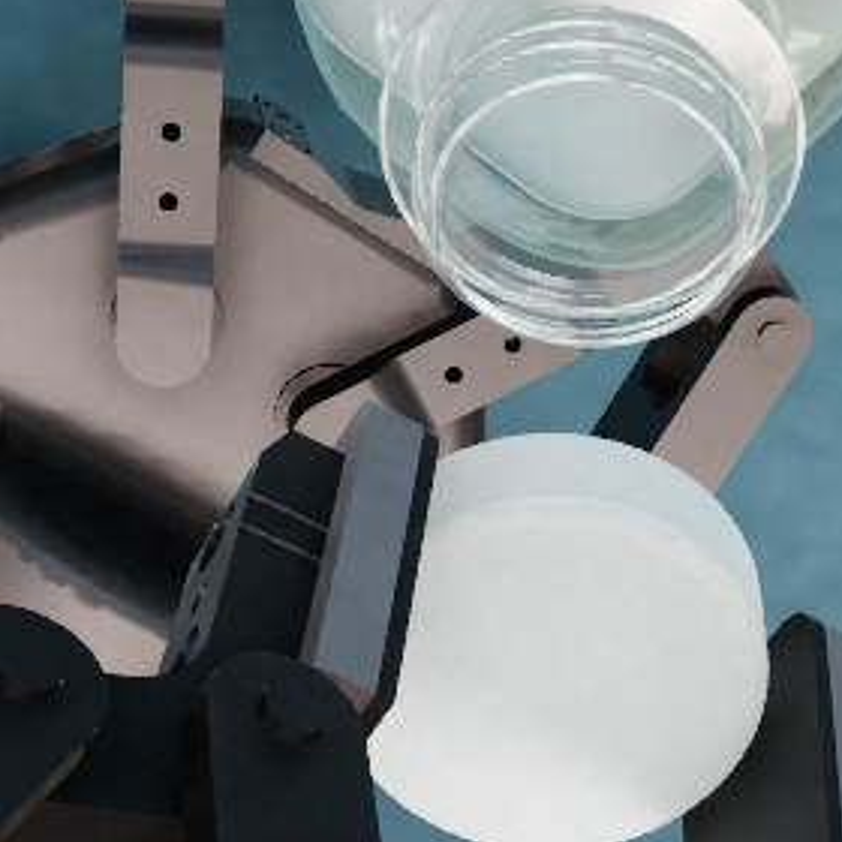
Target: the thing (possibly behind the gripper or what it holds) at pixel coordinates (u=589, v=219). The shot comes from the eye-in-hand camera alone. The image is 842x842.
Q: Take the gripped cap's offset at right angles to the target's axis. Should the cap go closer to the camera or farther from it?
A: Closer
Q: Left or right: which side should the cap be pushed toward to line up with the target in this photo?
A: right
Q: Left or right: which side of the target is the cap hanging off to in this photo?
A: left
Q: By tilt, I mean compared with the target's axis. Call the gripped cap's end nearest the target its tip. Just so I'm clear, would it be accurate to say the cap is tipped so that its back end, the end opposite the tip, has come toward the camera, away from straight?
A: Yes
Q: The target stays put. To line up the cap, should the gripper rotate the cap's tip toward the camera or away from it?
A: Rotate the tip 10° toward the camera.
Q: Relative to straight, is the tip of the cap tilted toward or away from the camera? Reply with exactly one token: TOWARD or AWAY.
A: AWAY
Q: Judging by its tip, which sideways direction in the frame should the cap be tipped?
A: Right
